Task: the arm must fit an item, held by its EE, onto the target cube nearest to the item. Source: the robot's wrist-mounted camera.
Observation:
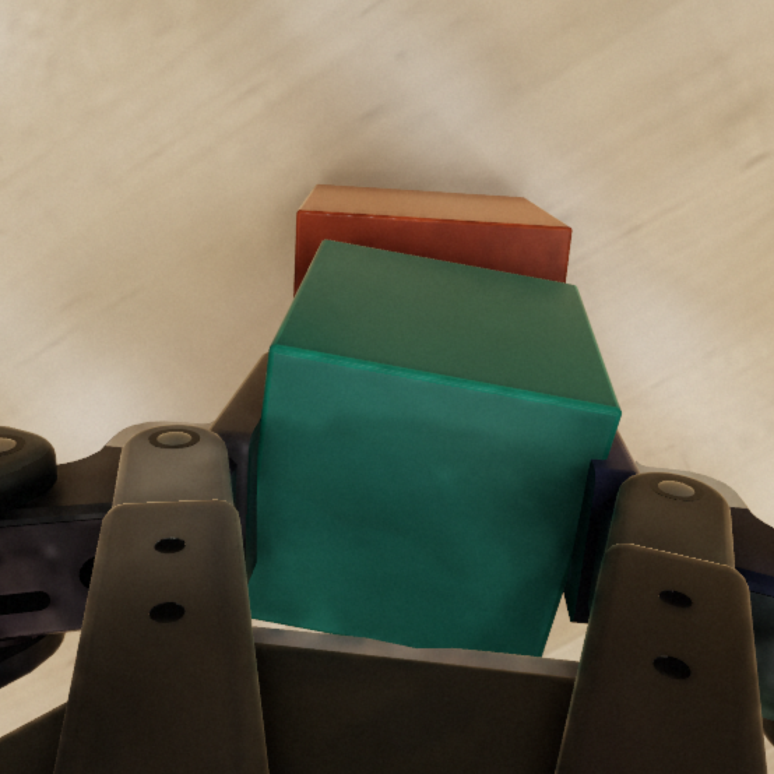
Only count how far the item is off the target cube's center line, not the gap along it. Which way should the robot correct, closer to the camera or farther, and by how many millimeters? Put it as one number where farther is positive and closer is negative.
-3 mm
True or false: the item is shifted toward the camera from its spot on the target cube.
False
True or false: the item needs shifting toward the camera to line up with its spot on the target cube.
True
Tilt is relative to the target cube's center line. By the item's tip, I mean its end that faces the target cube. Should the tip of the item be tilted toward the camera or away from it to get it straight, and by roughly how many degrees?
Away from the camera, 7°
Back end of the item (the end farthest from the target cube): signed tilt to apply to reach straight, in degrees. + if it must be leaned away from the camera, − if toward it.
-7°
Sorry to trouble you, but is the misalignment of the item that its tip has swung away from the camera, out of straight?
No
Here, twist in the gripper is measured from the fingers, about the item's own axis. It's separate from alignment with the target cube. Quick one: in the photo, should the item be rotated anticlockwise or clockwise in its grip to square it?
It should be rotated anticlockwise in its grip.
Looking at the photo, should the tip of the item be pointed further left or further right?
It should be pointed further left.
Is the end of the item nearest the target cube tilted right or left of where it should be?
right
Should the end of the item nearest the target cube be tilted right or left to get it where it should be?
left
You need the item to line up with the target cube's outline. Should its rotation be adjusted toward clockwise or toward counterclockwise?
It should be adjusted toward counterclockwise.
